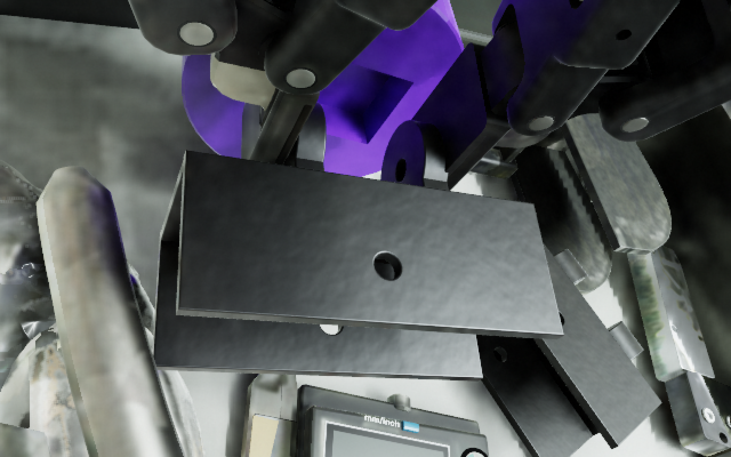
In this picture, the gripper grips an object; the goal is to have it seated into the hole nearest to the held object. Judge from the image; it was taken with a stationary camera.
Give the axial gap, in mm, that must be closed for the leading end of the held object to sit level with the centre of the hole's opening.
15.2 mm
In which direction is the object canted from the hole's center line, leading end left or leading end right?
Right
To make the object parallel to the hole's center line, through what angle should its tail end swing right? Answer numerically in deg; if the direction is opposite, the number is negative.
4
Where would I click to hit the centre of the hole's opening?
[327, 97]
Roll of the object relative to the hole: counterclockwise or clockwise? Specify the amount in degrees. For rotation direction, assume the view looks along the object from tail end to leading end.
6° counterclockwise
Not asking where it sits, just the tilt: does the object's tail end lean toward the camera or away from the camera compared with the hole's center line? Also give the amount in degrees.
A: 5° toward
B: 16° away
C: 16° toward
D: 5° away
D
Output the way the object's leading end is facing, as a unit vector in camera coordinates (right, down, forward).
[-0.08, -0.88, 0.46]
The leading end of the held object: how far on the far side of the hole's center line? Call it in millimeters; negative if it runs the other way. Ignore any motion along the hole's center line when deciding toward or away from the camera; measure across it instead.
-6.7
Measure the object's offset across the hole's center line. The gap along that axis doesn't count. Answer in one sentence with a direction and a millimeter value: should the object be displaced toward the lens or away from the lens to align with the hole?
It should be displaced 6.7 mm away from the lens.
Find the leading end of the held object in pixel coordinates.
[352, 120]
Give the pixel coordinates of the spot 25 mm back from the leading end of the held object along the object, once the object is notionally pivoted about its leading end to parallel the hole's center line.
[365, 204]
